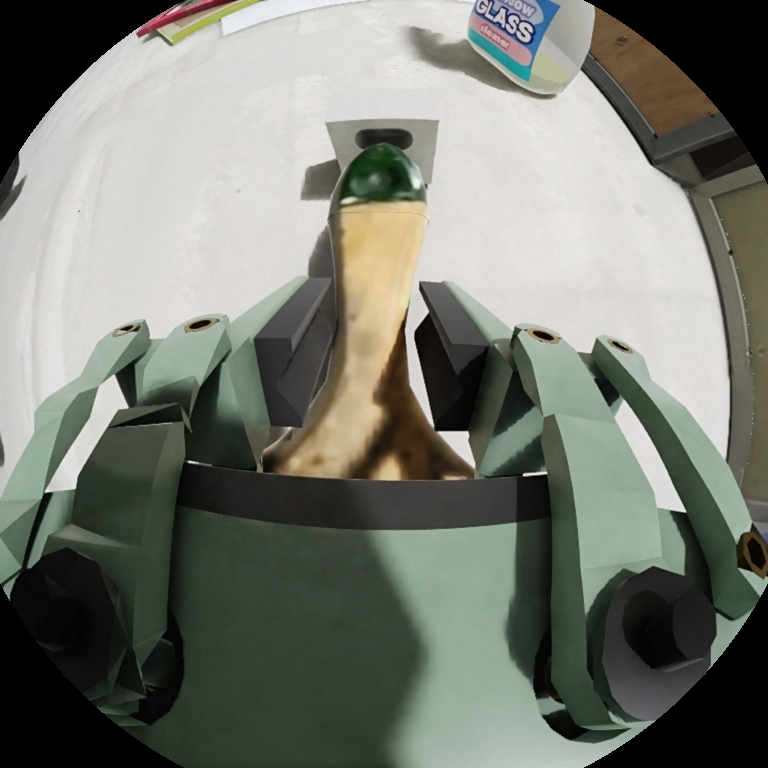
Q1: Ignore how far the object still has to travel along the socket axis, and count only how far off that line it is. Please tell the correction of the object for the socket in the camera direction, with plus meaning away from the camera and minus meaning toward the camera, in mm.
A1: +3 mm

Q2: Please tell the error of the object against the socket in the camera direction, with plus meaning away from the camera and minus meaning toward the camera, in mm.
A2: -3 mm

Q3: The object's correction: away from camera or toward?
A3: Away from the camera.
